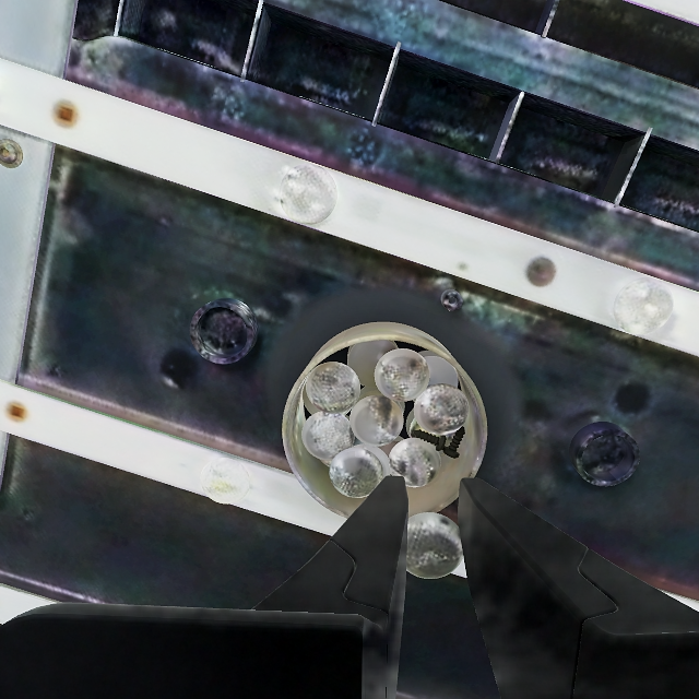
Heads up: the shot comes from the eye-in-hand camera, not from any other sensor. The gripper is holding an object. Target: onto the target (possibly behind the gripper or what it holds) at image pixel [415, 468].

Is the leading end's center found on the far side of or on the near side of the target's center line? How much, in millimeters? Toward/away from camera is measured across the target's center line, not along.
0.2 mm to the far side
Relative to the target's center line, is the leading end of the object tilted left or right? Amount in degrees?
1° right
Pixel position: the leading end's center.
(429, 543)
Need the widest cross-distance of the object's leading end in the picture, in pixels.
71
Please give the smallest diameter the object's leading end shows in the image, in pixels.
62
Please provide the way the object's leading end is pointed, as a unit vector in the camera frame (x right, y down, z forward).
[0.07, -0.22, 0.97]
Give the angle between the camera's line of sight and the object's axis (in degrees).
34
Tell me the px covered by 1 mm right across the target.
3.5
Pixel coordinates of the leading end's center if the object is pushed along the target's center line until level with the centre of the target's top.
(416, 468)
